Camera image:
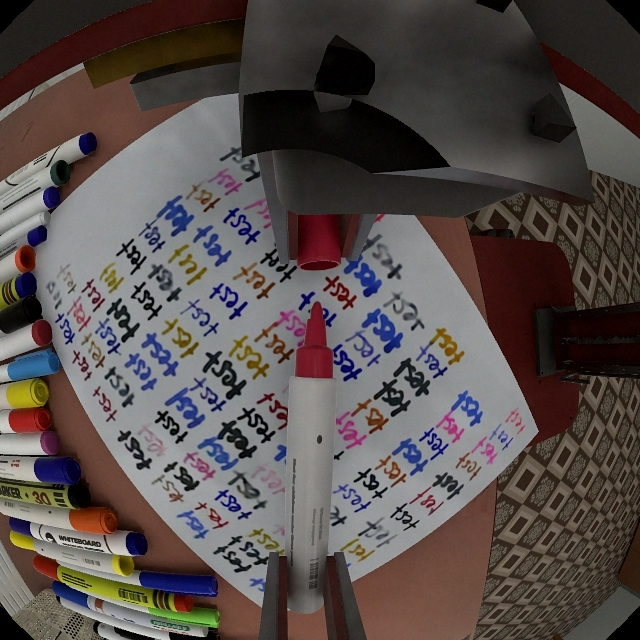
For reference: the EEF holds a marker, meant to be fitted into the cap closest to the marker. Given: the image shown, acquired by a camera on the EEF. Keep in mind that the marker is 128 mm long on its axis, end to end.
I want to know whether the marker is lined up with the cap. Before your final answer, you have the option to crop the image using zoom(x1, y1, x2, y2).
zoom(240, 240, 400, 400)
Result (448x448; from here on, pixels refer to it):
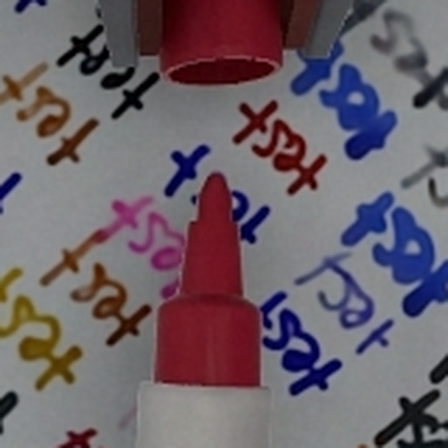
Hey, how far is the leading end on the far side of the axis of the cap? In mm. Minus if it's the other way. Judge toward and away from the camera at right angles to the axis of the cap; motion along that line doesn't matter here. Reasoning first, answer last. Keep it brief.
Leading end at (216, 171), cap at (221, 72)
Gap along the axis ≈ 13.1 mm
Pushed straight in, it lands at (209, 70)
Its miss has a component of 2.8 px towards the camera
Scale that way ≈ 1.83 px/mm
Offset = 2.8 / 1.83 = 1.5 mm
Answer: -1.5
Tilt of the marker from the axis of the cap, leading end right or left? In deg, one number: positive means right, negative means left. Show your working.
Leading end at (216, 171)
30 mm back along its center line: (205, 410)
If it were straight, that would be at (233, 407)
The difference has a component of 28.0 px left
At about 8.01 px/mm, that's 28.0 / 8.01 = 3.5 mm
Its back end leans asin(3.5 / 30) = 7° that way, so its leading end points right
Answer: 7
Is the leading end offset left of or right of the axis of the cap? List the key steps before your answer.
Leading end at (216, 171), cap at (221, 72)
Gap along the axis ≈ 13.1 mm
Pushed straight in, it lands at (209, 70)
Its miss has a component of 12.5 px left
Scale that way ≈ 7.69 px/mm
Offset = 12.5 / 7.69 = 1.6 mm
Answer: Left
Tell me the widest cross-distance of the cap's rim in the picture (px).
107 px
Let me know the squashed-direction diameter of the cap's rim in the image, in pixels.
25 px
